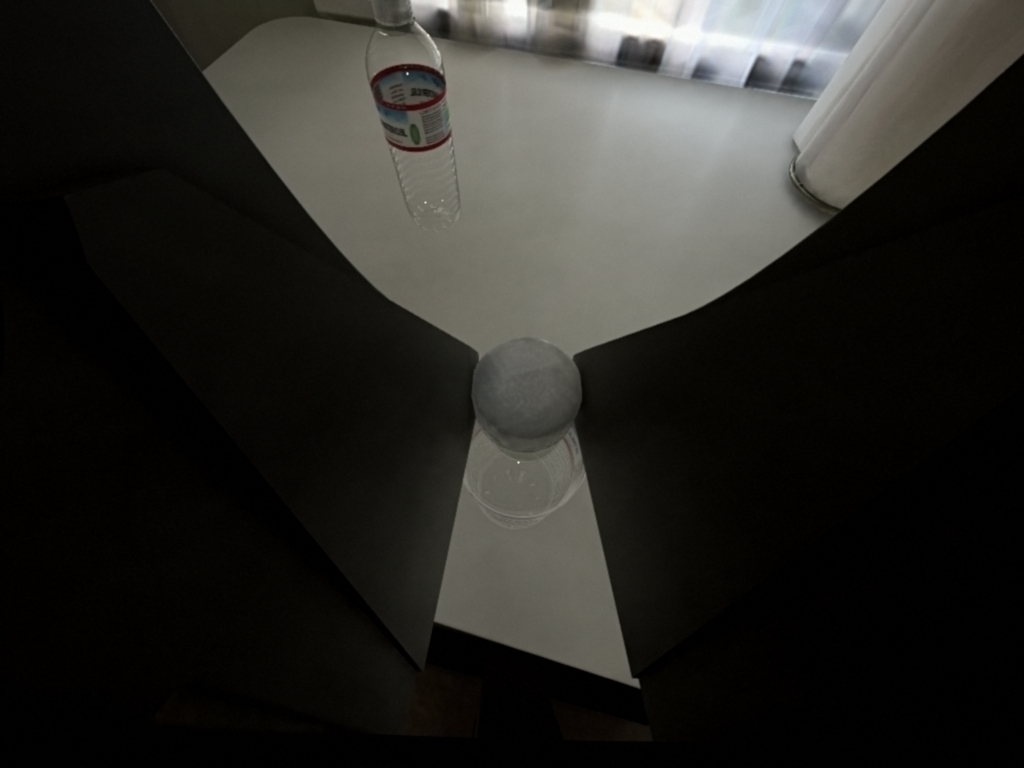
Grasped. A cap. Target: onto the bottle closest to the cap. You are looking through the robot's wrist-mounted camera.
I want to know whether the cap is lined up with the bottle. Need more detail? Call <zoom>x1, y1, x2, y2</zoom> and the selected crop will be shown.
<zoom>370, 360, 590, 580</zoom>
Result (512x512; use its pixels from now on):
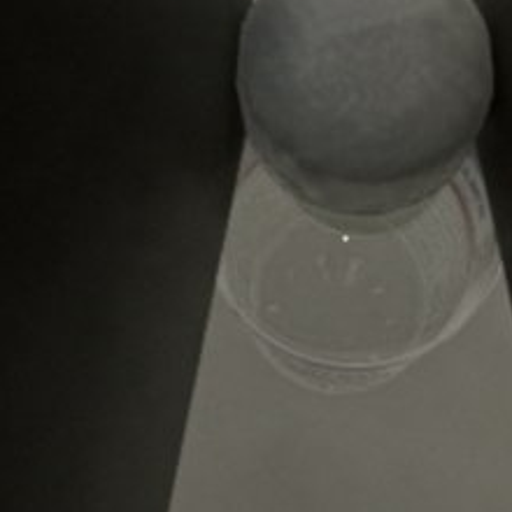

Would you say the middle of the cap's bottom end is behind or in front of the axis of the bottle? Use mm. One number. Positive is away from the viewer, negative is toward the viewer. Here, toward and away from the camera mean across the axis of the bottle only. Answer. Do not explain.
-7.8

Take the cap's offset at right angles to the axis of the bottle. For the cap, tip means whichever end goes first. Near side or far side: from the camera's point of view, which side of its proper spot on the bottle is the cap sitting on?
Near side

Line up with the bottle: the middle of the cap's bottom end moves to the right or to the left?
right

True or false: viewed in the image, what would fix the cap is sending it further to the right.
True

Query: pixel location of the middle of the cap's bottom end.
(360, 103)

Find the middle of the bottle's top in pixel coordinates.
(364, 144)

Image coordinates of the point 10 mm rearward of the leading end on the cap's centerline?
(363, 72)

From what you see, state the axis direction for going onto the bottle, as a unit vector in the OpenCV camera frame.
[-0.02, 0.41, 0.91]

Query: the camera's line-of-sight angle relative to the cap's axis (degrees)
21

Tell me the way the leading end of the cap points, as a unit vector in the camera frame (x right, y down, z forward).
[-0.01, 0.40, 0.92]

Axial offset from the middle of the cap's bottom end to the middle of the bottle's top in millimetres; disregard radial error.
38.3 mm

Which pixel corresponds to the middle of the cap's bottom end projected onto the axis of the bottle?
(380, 48)

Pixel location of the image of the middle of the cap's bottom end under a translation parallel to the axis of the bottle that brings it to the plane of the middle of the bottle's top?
(348, 188)

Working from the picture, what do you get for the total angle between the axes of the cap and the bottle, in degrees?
1
